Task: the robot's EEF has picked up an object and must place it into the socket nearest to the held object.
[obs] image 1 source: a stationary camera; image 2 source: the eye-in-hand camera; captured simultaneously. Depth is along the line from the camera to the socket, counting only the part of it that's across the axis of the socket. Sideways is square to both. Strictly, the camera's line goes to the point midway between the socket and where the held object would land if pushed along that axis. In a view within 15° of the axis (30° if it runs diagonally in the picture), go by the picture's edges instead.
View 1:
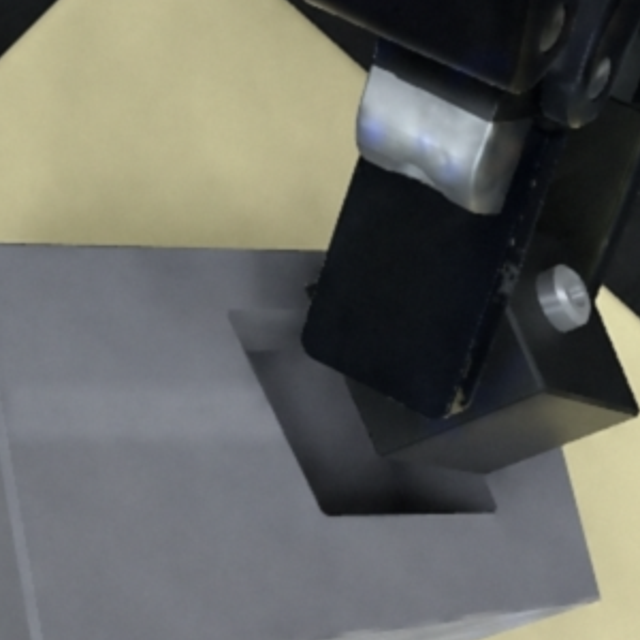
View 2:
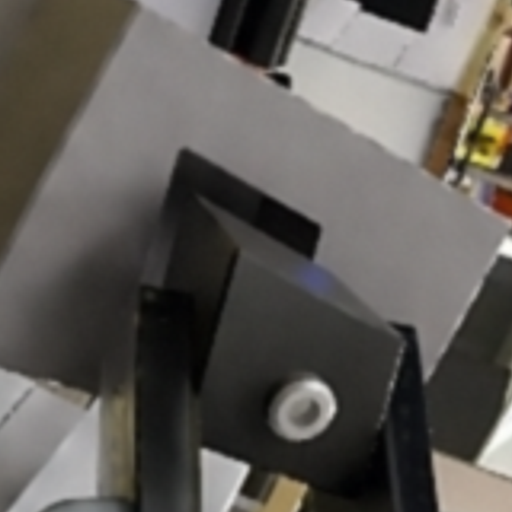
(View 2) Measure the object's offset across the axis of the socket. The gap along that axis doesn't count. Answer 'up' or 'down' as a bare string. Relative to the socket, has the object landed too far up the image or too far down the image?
down
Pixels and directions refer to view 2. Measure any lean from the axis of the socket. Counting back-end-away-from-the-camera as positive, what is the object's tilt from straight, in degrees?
-16 degrees
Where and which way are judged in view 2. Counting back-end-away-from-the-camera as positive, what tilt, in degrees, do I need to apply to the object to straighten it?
16 degrees
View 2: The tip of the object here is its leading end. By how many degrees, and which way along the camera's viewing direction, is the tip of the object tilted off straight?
16° away from the camera
